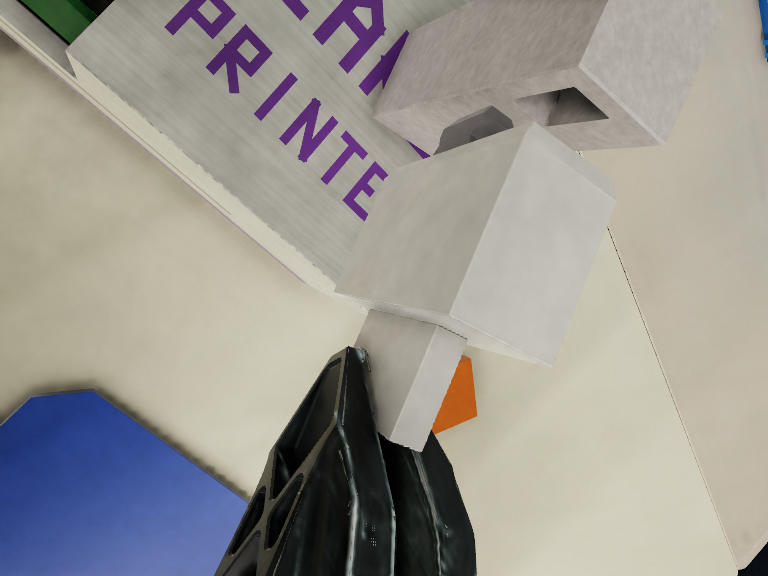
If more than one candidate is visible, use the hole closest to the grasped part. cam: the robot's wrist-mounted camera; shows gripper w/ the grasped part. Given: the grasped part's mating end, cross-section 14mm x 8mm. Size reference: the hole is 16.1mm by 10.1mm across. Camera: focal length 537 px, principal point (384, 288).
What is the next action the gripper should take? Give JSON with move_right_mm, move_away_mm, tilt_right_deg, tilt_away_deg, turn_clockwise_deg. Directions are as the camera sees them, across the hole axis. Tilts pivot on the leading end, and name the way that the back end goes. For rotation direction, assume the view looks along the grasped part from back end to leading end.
{"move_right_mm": 11.8, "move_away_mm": -0.5, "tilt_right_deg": -1, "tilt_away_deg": 5, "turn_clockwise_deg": 6}

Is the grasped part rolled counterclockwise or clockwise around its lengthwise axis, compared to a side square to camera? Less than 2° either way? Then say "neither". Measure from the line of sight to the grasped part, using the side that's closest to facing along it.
clockwise

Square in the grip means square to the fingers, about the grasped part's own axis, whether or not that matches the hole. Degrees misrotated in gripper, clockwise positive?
-6.6°
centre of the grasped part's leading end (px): (484, 118)
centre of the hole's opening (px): (558, 108)
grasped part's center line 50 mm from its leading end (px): (378, 364)
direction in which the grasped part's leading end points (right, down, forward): [0.40, -0.91, 0.12]
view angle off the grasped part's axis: 63.1°
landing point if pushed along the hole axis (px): (499, 85)
